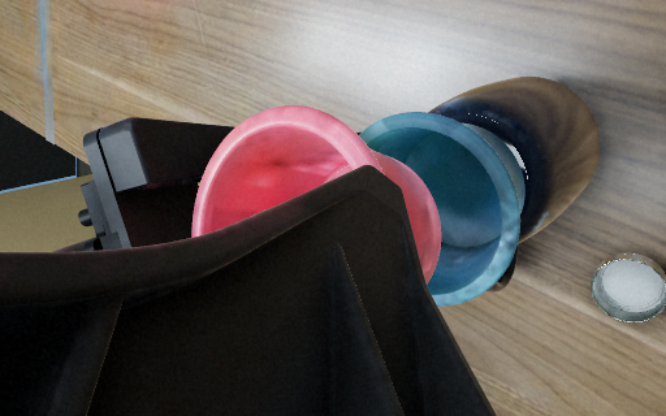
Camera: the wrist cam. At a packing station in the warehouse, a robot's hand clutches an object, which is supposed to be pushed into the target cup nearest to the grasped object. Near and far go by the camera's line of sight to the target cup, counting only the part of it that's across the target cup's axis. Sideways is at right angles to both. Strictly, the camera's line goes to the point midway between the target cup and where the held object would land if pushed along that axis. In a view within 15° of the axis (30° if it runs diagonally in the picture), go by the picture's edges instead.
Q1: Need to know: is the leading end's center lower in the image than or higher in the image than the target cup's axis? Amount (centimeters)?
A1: 0.22 cm higher
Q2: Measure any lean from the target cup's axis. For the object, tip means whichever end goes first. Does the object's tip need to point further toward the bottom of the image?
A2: No
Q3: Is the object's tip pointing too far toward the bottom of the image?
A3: Yes
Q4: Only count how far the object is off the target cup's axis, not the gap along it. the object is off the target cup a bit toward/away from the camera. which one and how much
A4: away, 1.9 mm
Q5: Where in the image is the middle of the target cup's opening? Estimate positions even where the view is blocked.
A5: [415, 214]
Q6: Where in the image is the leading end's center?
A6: [369, 233]
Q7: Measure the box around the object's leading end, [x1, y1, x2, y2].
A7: [308, 155, 443, 313]
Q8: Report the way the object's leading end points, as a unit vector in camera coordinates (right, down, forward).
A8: [0.59, 0.00, 0.81]
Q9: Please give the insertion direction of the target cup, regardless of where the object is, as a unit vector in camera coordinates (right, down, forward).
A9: [0.56, -0.25, 0.79]
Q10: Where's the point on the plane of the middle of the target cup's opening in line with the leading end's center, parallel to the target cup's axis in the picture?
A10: [408, 211]
